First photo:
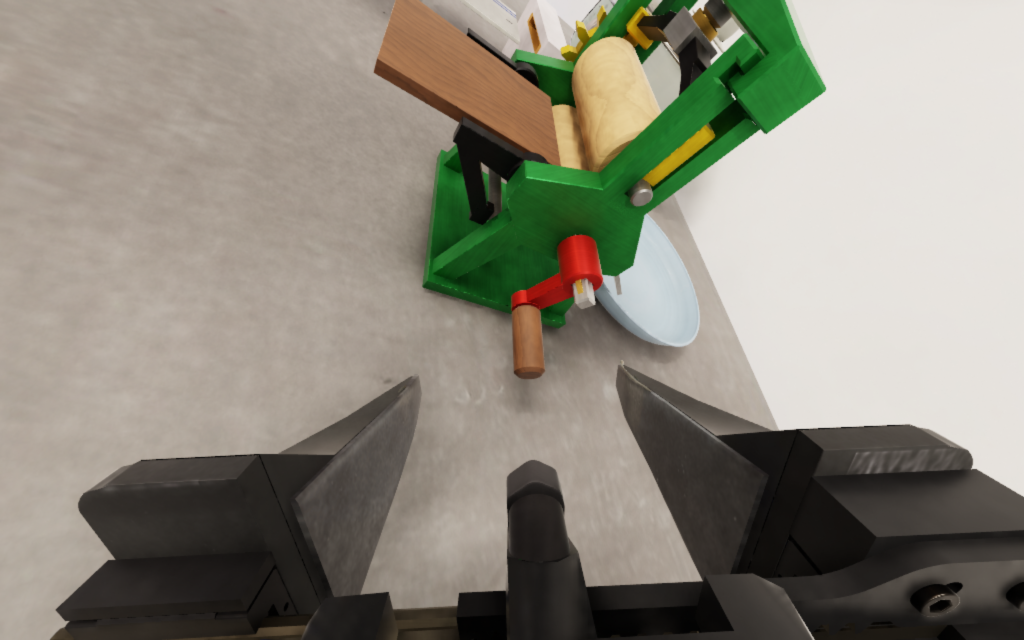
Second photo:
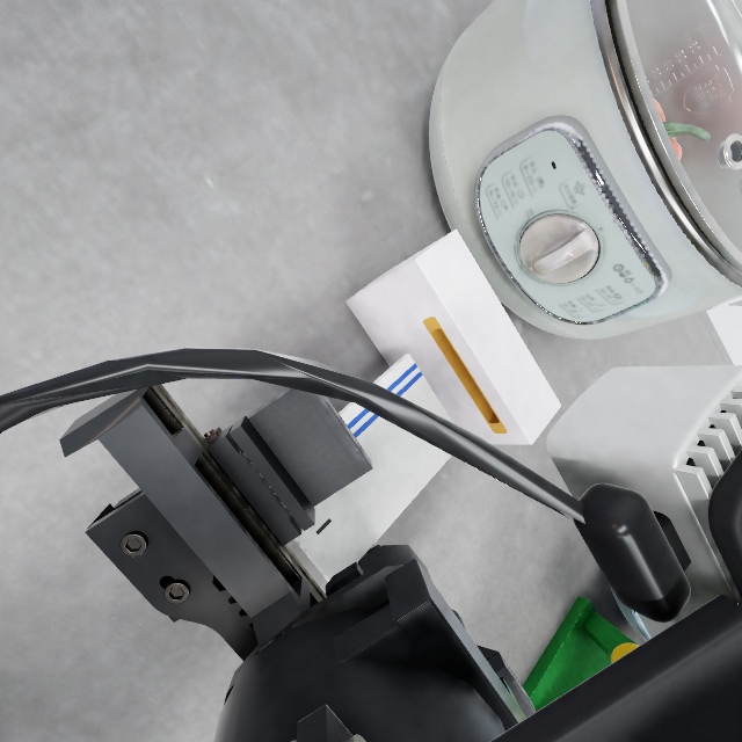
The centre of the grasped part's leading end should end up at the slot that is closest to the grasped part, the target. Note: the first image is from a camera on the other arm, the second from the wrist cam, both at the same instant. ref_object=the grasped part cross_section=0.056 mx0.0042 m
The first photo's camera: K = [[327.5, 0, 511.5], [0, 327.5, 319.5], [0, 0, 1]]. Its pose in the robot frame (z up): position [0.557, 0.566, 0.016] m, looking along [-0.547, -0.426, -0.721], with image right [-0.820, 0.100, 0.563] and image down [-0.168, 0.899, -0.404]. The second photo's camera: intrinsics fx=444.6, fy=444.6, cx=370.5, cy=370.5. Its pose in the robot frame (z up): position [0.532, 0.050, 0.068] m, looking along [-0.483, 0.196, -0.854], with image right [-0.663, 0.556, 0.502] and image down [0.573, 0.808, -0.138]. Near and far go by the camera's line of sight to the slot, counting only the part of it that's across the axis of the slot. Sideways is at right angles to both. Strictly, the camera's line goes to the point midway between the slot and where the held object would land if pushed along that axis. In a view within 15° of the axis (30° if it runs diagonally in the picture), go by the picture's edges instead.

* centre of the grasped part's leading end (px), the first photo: (517, 28)
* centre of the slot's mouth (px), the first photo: (533, 33)
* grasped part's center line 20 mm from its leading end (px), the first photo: (501, 16)
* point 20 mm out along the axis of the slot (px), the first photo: (519, 21)
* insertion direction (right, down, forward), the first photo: [0.82, 0.17, 0.55]
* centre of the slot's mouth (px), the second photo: (465, 377)
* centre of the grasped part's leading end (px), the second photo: (436, 398)
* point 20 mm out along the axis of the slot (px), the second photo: (443, 401)
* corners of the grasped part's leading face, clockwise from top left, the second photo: (405, 355), (410, 353), (465, 439), (459, 439)
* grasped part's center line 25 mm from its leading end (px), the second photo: (405, 429)
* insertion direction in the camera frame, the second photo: [0.66, -0.57, 0.48]
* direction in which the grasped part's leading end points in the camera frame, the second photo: [0.67, -0.58, 0.47]
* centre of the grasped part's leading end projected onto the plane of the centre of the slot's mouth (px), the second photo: (456, 377)
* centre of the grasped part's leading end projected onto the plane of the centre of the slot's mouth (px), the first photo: (530, 39)
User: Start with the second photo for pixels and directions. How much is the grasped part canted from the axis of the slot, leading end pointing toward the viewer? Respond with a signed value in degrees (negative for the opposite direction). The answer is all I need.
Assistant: 1
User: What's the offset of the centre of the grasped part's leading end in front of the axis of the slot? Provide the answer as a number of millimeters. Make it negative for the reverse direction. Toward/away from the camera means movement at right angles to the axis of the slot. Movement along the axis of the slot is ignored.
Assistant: -6
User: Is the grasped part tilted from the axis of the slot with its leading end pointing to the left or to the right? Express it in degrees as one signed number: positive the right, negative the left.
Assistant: 0
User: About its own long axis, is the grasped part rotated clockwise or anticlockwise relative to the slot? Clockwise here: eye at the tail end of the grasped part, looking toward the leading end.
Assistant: clockwise
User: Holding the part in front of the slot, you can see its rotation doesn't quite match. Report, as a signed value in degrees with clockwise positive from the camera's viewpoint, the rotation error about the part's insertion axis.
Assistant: +2 degrees
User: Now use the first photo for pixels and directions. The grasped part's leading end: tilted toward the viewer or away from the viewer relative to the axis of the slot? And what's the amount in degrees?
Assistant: 0°
